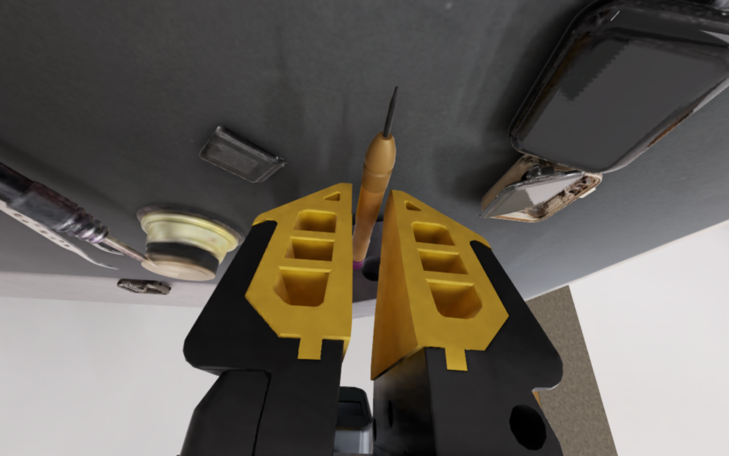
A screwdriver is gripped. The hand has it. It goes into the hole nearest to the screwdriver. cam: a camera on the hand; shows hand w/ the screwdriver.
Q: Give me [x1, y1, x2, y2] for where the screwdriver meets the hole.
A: [300, 210, 420, 330]
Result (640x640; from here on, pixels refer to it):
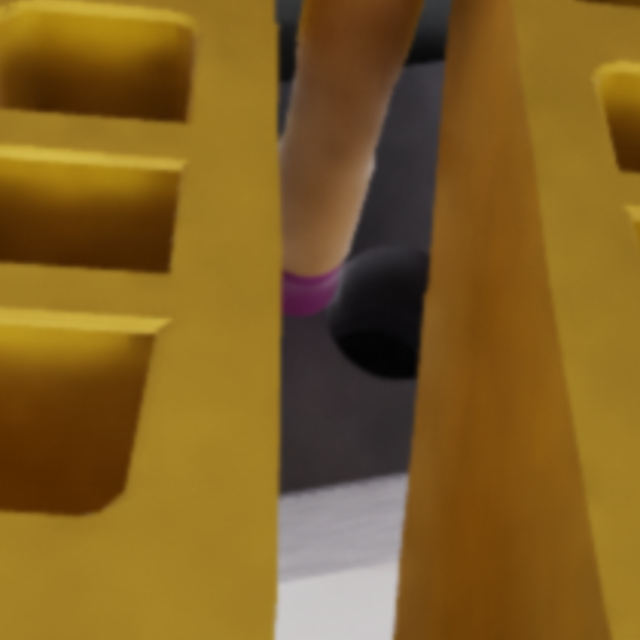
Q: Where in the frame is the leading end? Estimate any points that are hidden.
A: (296, 281)
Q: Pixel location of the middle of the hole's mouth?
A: (396, 311)
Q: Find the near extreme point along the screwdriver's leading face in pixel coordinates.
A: (286, 317)
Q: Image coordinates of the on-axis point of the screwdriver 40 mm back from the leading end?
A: (349, 58)
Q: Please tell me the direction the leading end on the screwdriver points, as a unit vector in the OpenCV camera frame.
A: [-0.12, 0.51, 0.85]
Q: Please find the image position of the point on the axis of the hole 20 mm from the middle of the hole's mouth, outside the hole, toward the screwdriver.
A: (423, 235)
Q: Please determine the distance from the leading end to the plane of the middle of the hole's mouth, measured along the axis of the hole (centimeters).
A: 0.16 cm
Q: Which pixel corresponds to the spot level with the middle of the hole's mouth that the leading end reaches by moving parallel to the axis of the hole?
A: (295, 286)
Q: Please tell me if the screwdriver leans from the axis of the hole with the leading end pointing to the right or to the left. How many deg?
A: left, 1 degree
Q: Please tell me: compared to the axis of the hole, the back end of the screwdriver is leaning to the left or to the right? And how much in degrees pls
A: right, 1 degree
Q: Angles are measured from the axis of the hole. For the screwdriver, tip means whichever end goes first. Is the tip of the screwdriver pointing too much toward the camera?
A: Yes
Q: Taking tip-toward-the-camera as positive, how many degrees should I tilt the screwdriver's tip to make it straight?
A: -5 degrees
